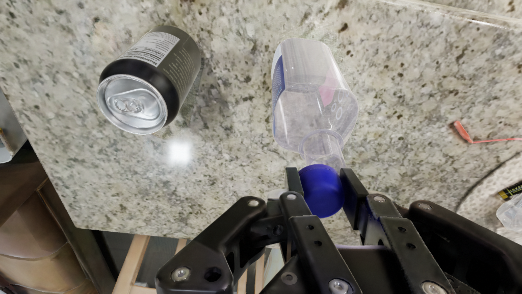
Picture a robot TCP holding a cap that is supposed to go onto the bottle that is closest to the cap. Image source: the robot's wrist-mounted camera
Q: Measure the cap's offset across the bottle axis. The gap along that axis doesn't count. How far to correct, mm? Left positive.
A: -8 mm
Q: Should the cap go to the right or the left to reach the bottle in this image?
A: The right
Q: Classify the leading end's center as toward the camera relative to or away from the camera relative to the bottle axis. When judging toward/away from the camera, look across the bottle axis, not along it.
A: Away
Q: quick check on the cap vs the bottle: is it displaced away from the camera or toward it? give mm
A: away from the camera, 6 mm
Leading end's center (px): (316, 181)
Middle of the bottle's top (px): (325, 167)
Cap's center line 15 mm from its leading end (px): (319, 198)
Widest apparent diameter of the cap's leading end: 47 px
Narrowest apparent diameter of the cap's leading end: 34 px
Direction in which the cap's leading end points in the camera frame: [0.02, -0.56, 0.83]
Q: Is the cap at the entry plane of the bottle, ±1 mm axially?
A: No
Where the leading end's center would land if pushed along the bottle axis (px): (314, 176)
